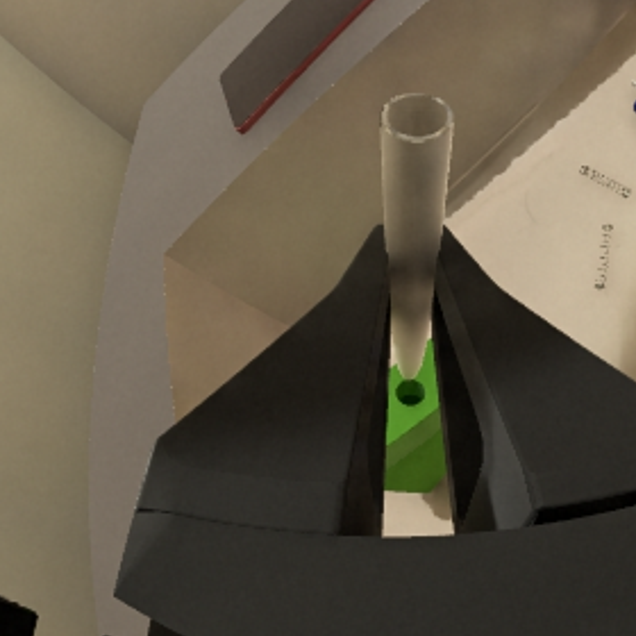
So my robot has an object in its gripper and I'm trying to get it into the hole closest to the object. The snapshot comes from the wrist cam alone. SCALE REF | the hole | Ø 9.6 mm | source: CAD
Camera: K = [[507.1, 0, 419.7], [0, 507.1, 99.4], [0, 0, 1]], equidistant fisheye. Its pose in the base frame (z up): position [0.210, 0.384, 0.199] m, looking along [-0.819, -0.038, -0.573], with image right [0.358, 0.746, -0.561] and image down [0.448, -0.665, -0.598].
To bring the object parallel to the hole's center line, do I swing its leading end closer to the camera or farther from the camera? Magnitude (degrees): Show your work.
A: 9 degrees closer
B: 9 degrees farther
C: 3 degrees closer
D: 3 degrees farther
Leading end at (408, 373)
50 mm back along its center line: (410, 301)
If it were straight, that would be at (407, 292)
The difference has a component of 8.9 px closer to the camera
At about 3.78 px/mm, that's 8.9 / 3.78 = 2.4 mm
Its back end leans asin(2.4 / 50) = 3° that way, so its leading end points farther from the camera
So: C
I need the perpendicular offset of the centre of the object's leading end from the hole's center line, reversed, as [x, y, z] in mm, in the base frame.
[1.8, -0.3, -0.1]
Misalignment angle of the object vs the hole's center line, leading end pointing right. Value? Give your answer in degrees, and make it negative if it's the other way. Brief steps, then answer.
Leading end at (408, 373)
50 mm back along its center line: (410, 301)
If it were straight, that would be at (407, 292)
The difference has a component of 3.5 px right
At about 4.49 px/mm, that's 3.5 / 4.49 = 0.8 mm
Its back end leans asin(0.8 / 50) = 1° that way, so its leading end points left
So: -1
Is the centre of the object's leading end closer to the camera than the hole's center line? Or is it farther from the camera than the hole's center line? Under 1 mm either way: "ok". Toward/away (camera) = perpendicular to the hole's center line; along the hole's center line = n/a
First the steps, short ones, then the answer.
Leading end at (408, 373), hole at (410, 392)
Gap along the axis ≈ 13.0 mm
Pushed straight in, it lands at (409, 387)
Its miss has a component of 5.0 px farther from the camera
Scale that way ≈ 2.75 px/mm
Offset = 5.0 / 2.75 = 1.8 mm
So: Farther
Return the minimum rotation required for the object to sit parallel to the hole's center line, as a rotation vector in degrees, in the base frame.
[0, -2, 2]
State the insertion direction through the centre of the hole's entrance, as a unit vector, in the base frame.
[-0.15, -0.56, -0.82]
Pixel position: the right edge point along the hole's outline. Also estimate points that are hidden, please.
(425, 392)
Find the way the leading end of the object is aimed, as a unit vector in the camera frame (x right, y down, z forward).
[-0.03, 0.76, 0.64]
